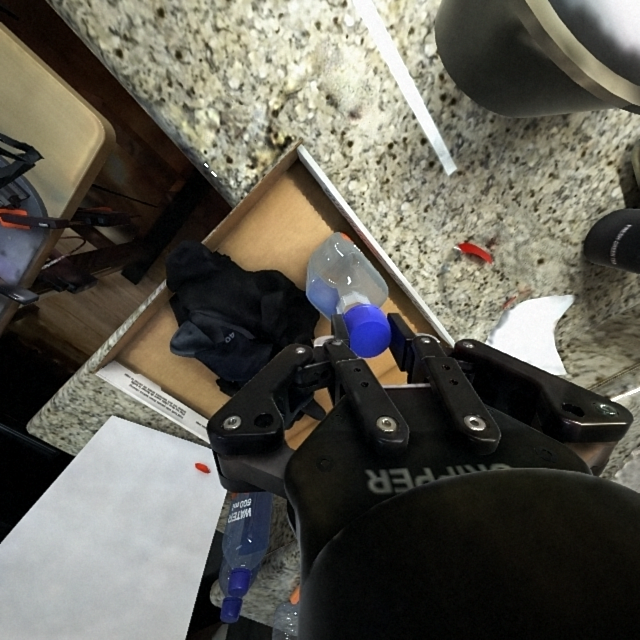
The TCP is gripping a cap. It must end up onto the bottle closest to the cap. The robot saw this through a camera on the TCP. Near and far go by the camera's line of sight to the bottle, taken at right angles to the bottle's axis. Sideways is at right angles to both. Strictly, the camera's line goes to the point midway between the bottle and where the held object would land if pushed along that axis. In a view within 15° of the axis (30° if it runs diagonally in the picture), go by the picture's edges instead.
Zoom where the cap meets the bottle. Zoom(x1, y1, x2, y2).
zoom(300, 260, 400, 360)
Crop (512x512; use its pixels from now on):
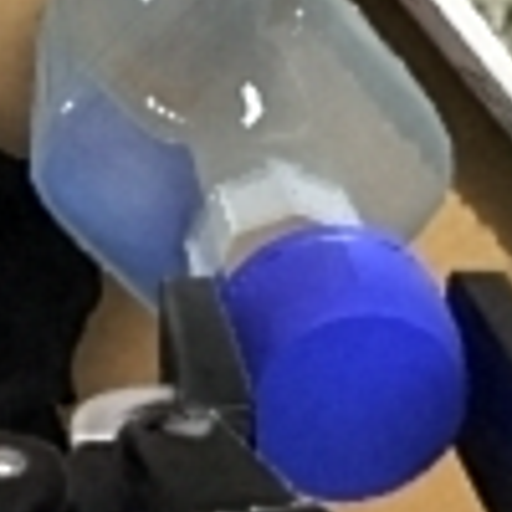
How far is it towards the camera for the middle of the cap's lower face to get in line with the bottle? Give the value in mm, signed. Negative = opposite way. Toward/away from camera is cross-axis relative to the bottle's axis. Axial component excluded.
2.5
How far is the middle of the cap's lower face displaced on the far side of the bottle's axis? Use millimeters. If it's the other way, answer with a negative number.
2.5
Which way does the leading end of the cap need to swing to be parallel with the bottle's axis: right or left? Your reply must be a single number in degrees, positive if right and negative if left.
1
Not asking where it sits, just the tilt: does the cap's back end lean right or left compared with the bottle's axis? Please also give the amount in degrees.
right, 1°
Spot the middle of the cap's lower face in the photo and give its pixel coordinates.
[323, 333]
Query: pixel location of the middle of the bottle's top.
[290, 290]
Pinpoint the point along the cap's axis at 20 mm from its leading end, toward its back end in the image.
[355, 404]
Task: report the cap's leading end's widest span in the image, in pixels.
242 px
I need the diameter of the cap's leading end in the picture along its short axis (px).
209 px
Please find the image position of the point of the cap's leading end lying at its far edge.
[360, 429]
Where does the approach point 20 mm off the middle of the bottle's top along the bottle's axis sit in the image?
[315, 356]
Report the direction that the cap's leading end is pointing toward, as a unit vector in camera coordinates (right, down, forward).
[-0.04, -0.40, 0.91]
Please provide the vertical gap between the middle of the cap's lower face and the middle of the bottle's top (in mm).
10.6 mm
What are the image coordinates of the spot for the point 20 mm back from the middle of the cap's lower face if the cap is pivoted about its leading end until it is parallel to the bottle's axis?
[353, 408]
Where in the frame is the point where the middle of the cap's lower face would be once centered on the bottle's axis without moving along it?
[303, 323]
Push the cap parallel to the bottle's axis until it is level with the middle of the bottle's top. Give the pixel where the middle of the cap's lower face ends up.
[309, 299]
